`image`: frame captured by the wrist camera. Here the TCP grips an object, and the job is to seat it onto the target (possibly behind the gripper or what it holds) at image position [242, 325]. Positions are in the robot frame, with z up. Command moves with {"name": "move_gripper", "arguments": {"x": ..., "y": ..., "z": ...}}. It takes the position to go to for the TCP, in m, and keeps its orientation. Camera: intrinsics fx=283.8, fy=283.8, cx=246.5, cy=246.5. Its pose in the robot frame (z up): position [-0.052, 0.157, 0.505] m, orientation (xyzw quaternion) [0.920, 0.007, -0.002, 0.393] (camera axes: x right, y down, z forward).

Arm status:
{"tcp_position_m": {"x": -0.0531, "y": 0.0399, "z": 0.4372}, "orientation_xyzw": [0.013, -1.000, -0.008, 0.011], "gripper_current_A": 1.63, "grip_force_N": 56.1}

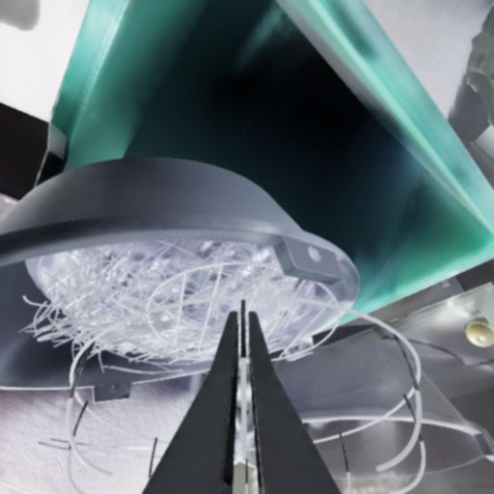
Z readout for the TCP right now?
0.4372
